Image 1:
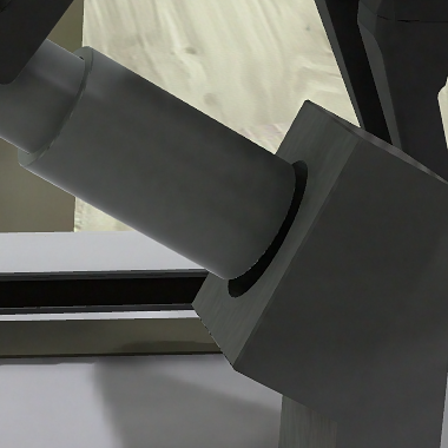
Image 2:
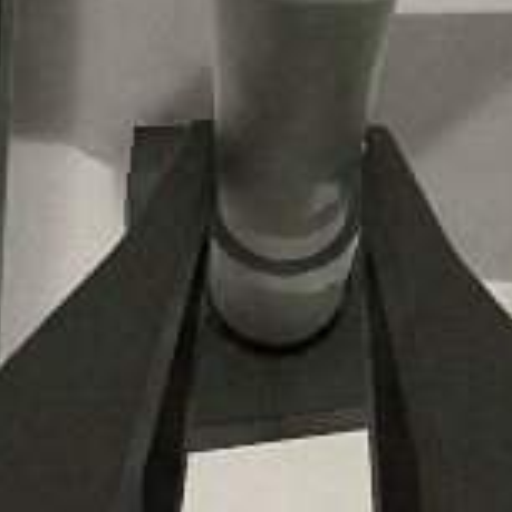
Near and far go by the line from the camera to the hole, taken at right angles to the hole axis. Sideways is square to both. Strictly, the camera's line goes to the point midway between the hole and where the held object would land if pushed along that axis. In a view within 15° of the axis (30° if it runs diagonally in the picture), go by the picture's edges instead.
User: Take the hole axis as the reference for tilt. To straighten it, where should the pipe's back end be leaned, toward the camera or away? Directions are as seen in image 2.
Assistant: It should be leaned away from the camera.
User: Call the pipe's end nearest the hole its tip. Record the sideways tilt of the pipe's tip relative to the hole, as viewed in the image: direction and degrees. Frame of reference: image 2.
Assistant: Right, 4°
